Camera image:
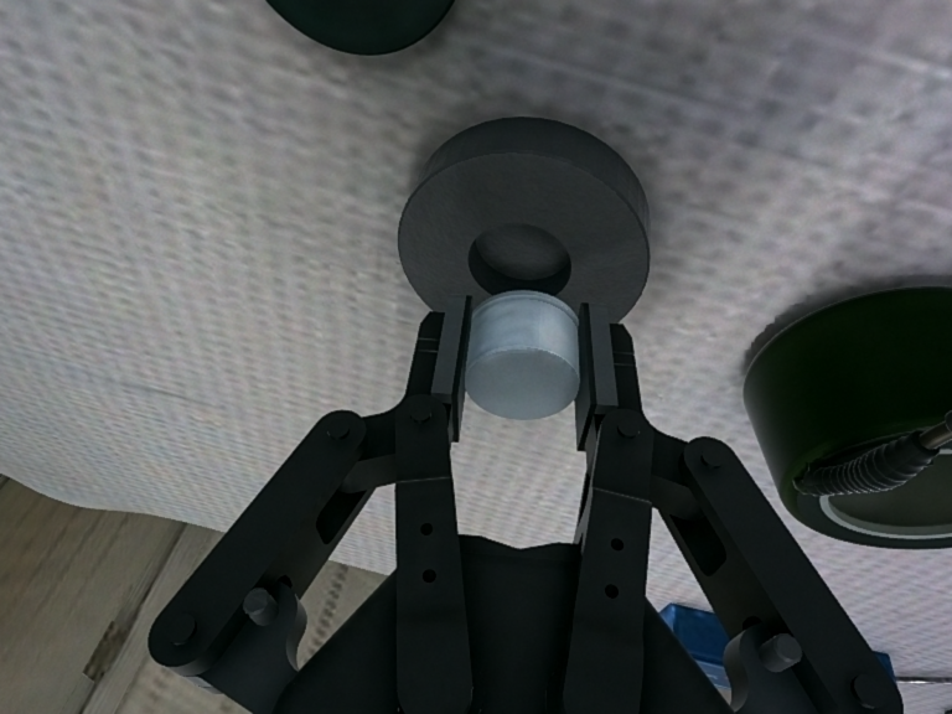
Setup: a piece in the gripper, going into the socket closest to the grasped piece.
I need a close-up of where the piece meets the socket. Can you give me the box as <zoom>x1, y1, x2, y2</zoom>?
<zoom>390, 150, 650, 410</zoom>
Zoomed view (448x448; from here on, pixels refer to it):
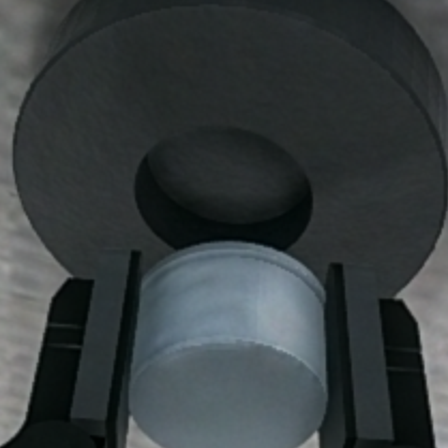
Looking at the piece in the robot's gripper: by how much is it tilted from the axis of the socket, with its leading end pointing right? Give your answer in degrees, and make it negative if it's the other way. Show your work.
Leading end at [229, 313]
20 mm back along its center line: [226, 402]
If it were straight, that would be at [212, 403]
The difference has a component of 13.5 px right
At about 6.21 px/mm, that's 13.5 / 6.21 = 2.2 mm
Its tail end leans asin(2.2 / 20) = 6° that way, so its leading end points left
=> -6
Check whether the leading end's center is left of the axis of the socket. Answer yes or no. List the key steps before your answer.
Leading end at [229, 313], socket at [222, 199]
Gap along the axis ≈ 30.0 mm
Pushed straight in, it lands at [251, 201]
Its miss has a component of 28.9 px right
Scale that way ≈ 5.17 px/mm
Offset = 28.9 / 5.17 = 5.6 mm
=> No
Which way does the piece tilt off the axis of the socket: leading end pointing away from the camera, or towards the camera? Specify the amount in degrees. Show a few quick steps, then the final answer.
Leading end at [229, 313]
20 mm back along its center line: [226, 402]
If it were straight, that would be at [212, 403]
The difference has a component of 2.8 px towards the camera
At about 3.76 px/mm, that's 2.8 / 3.76 = 0.7 mm
Its tail end leans asin(0.7 / 20) = 2° that way, so its leading end points away from the camera
=> 2° away
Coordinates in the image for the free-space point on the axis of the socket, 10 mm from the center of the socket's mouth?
[214, 234]
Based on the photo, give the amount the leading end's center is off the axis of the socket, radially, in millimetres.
5.7
